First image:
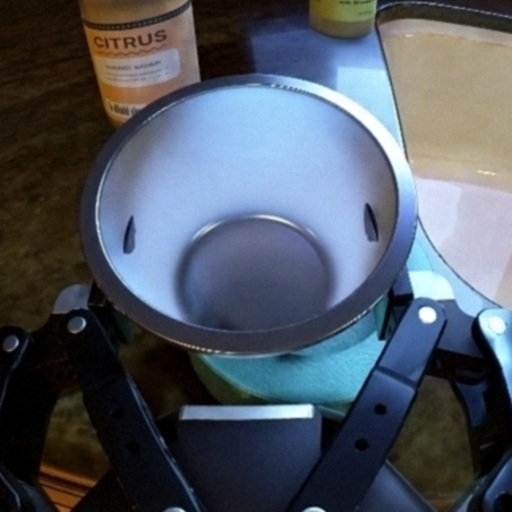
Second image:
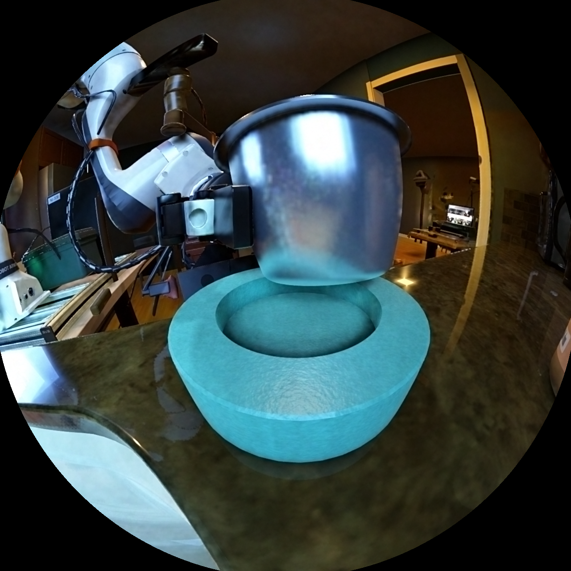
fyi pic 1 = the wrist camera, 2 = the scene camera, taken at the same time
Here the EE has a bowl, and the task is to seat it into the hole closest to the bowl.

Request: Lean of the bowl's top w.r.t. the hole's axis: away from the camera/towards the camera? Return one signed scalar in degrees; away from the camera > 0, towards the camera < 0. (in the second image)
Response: +9

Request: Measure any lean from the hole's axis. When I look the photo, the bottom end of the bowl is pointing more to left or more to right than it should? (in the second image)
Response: right

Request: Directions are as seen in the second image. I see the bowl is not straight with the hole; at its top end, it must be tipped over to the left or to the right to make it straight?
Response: It must be tipped to the right.

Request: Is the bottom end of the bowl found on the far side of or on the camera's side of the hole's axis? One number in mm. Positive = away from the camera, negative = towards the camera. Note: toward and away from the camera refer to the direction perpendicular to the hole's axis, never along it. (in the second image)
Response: +18

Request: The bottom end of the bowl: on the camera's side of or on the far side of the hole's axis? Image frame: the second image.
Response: Far side
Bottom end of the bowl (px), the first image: (254, 280)
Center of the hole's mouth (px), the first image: (308, 277)
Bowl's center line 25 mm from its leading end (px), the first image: (251, 246)
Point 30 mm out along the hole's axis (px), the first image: (315, 225)
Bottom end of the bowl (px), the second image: (327, 271)
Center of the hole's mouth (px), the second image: (298, 300)
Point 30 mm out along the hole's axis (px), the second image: (296, 225)
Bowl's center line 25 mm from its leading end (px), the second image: (322, 217)
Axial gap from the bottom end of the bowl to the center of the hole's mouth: 7 mm
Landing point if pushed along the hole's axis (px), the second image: (327, 283)
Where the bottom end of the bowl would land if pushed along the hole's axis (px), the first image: (254, 290)

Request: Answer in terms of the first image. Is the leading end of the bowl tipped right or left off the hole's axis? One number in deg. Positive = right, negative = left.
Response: +1
